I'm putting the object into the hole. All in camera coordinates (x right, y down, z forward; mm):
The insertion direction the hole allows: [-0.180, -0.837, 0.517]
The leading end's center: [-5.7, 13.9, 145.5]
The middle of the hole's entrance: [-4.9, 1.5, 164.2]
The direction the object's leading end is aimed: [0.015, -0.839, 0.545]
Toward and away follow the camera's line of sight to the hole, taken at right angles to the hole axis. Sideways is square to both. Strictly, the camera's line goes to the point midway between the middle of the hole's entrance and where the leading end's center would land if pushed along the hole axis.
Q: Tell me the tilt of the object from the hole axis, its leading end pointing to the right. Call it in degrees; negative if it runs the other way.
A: 11
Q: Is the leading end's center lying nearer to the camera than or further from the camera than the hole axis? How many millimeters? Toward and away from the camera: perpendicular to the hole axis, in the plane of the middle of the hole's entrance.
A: 9.7 mm nearer
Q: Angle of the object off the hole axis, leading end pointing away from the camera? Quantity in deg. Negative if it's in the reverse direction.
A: 2
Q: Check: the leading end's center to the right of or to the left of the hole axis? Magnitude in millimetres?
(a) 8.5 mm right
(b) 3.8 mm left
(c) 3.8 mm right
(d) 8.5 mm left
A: b
